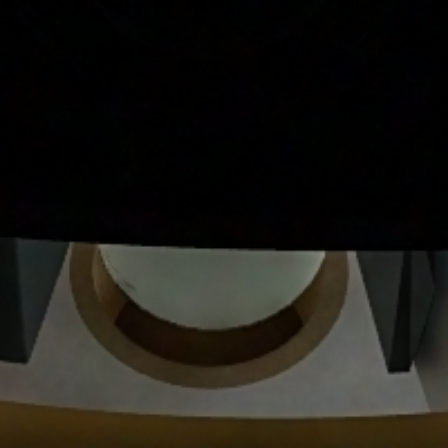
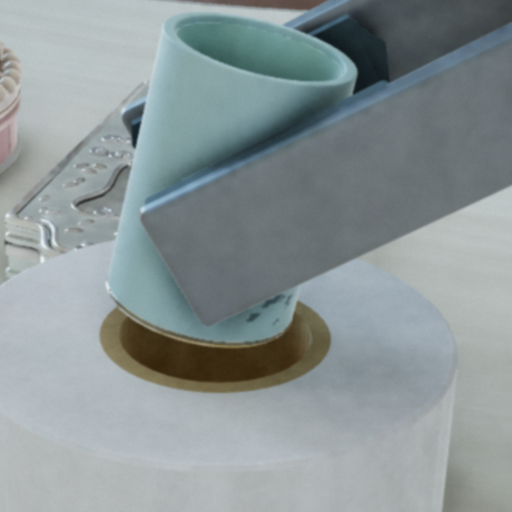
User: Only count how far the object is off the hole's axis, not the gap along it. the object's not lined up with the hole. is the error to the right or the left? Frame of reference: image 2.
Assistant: to the left

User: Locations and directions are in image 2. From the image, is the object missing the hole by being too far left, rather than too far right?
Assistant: Yes

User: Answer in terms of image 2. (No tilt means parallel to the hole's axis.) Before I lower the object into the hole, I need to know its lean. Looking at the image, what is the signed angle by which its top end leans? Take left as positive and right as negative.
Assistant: -11°

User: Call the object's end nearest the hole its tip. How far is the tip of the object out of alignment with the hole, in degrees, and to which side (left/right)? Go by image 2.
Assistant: 11 degrees, left

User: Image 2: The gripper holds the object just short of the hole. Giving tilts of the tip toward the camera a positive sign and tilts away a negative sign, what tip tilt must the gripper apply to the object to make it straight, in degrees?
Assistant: -2°

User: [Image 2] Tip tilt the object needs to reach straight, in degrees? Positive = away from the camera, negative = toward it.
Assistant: +2°

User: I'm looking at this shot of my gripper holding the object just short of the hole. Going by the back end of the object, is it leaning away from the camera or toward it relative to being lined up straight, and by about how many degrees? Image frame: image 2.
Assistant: Away from the camera, 2°
